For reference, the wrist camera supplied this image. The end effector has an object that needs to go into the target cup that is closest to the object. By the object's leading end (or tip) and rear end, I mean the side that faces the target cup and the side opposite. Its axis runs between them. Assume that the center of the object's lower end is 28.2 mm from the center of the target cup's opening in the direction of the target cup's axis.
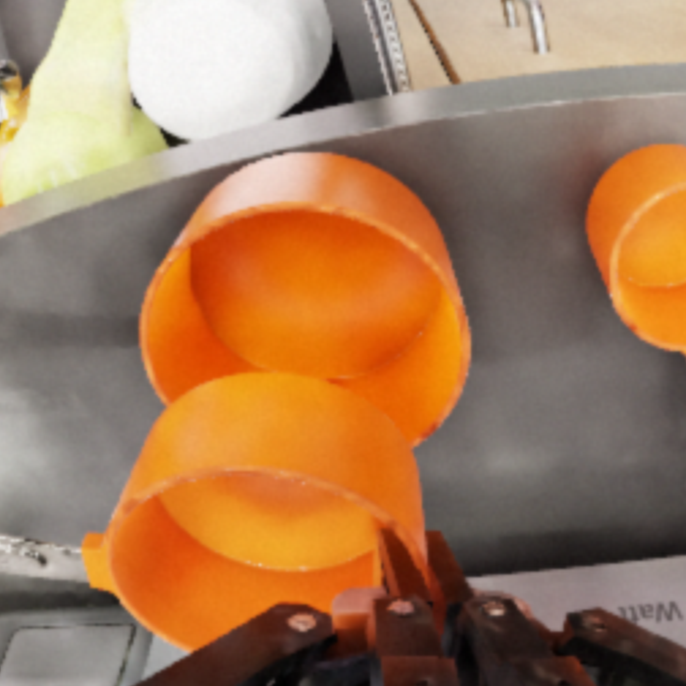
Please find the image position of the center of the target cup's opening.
(302, 357)

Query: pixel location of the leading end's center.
(279, 481)

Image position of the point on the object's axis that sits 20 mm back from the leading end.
(270, 540)

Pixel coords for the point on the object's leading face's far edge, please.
(266, 566)

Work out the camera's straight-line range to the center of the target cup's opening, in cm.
19.3 cm

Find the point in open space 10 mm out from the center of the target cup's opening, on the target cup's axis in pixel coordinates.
(299, 379)

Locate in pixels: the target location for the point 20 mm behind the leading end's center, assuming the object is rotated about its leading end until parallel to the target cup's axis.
(270, 541)

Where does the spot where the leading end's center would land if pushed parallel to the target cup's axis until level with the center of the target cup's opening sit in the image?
(290, 411)

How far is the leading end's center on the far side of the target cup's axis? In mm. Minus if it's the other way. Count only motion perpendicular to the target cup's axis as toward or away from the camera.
19.2

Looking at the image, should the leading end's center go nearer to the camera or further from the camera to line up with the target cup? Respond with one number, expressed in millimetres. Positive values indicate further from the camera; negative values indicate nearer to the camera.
-19.2

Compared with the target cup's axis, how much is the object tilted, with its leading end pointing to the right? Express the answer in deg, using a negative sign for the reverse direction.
0

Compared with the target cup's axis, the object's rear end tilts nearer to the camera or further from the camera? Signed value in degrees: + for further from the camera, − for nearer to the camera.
0
